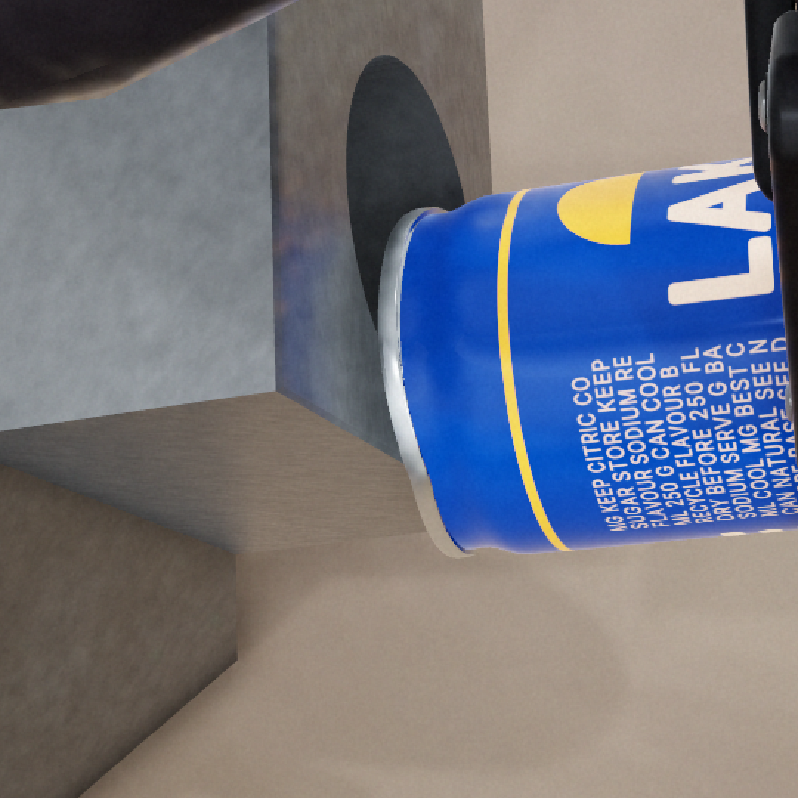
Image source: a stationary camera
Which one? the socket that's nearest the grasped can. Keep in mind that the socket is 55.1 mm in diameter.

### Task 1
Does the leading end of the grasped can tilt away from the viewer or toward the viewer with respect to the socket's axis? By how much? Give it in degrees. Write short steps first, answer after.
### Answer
Leading end at x=430, y=384
50 mm back along its center line: x=764, y=343
If it were straight, that would be at x=761, y=337
The difference has a component of 3.1 px away from the viewer
At about 1.3 px/mm, that's 3.1 / 1.3 = 2.4 mm
Its rear end leans asin(2.4 / 50) = 3° that way, so its leading end points toward the viewer
So: Toward, 3 degrees

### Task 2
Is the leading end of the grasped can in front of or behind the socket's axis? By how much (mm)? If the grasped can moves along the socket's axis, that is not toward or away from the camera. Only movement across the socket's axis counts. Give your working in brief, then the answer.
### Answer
Leading end at x=430, y=384, socket at x=415, y=233
Gap along the axis ≈ 2.4 mm
Pushed straight in, it lands at x=415, y=386
Its miss has a component of 24.2 px toward the viewer
Scale that way ≈ 2.18 px/mm
Offset = 24.2 / 2.18 = 11.1 mm
So: In front, 11.1 mm
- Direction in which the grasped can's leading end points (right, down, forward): [-0.95, 0.11, 0.29]
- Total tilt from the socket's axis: 3 degrees
